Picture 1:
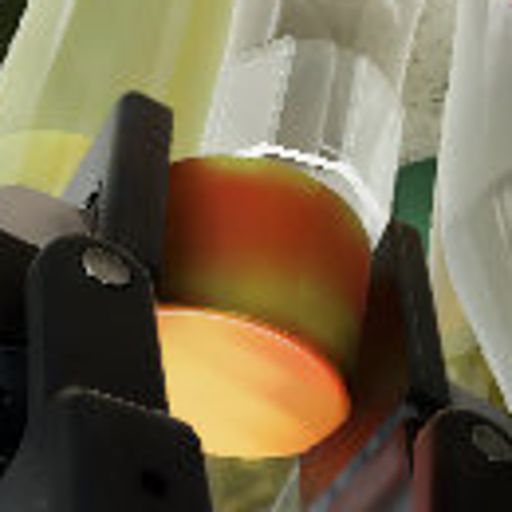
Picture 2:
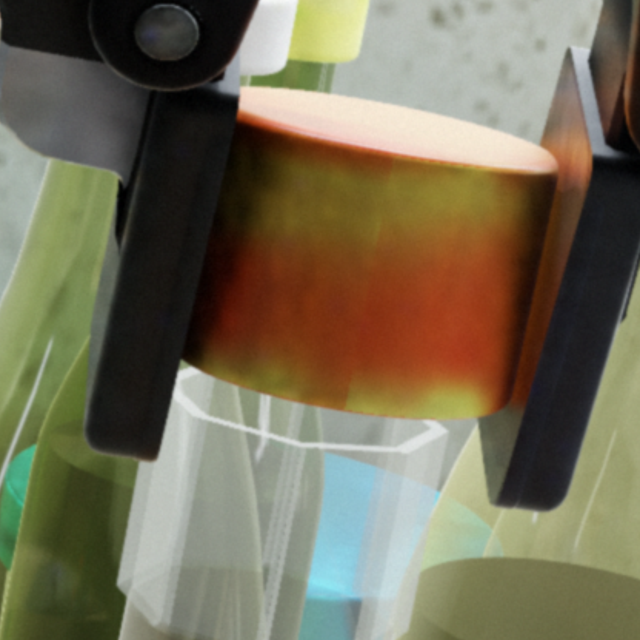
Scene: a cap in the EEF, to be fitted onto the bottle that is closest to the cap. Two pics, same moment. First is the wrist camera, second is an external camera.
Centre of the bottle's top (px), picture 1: (283, 217)
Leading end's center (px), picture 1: (248, 234)
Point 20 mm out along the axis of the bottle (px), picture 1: (257, 348)
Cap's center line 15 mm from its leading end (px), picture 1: (224, 334)
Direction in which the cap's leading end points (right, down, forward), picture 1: [0.22, -0.78, 0.58]
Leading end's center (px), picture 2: (339, 374)
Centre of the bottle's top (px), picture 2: (303, 406)
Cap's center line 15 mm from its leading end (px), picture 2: (370, 209)
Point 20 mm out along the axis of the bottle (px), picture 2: (346, 185)
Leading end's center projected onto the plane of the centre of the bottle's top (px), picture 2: (333, 401)
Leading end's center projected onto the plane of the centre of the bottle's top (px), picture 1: (251, 218)
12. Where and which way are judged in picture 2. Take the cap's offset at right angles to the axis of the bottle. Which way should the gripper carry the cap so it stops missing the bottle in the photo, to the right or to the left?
It should carry it to the left.
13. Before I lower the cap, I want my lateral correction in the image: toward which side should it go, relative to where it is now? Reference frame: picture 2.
The left.
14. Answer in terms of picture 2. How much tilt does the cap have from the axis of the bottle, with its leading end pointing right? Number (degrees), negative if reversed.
0
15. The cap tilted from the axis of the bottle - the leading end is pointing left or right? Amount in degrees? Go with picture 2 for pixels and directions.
0°
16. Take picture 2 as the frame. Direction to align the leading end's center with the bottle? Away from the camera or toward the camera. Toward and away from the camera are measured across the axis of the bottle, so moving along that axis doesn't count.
Toward
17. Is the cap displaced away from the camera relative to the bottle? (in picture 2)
Yes
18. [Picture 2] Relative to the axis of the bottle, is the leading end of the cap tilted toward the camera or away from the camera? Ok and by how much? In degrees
2° toward
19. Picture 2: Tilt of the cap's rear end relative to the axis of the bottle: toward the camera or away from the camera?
Away
